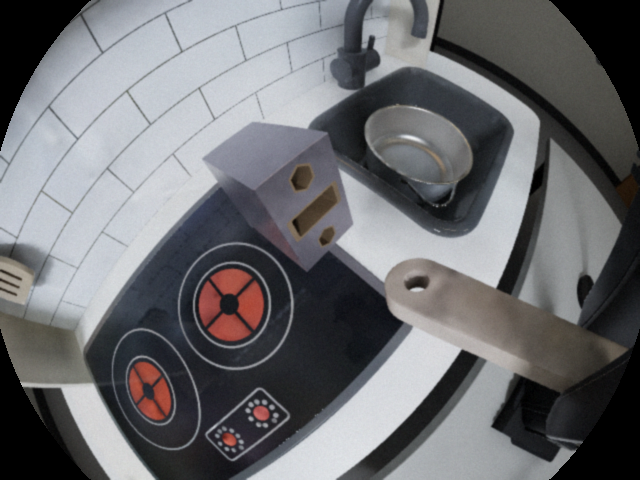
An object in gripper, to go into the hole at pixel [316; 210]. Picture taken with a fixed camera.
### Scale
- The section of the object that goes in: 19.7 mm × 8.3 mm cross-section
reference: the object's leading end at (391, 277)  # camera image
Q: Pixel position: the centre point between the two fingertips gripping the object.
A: (585, 380)
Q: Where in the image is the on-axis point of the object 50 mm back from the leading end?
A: (537, 344)
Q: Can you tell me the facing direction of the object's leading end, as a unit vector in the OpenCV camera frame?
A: [-0.62, -0.27, 0.74]
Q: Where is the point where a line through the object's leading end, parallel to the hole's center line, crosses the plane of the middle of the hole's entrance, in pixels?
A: (321, 233)
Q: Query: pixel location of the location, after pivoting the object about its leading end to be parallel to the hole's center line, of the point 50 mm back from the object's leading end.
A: (518, 359)
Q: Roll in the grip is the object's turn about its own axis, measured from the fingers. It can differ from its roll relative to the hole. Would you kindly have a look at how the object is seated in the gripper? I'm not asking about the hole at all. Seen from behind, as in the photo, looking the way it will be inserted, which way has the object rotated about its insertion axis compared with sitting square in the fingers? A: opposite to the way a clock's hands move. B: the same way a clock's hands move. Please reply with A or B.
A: B
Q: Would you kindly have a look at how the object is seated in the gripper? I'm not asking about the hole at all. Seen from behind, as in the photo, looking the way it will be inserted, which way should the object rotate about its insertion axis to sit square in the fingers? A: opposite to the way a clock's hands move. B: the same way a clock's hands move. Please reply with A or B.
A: A
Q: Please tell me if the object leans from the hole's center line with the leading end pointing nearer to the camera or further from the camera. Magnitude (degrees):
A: Further, 12°
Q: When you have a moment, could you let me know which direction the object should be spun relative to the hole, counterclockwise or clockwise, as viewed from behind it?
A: Counterclockwise
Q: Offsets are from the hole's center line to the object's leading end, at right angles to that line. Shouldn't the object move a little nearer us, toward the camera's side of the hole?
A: Yes
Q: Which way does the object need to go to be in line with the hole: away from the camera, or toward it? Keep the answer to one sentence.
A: It needs to go toward the camera.
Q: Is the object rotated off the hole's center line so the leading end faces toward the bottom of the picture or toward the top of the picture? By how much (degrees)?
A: Down, 7°
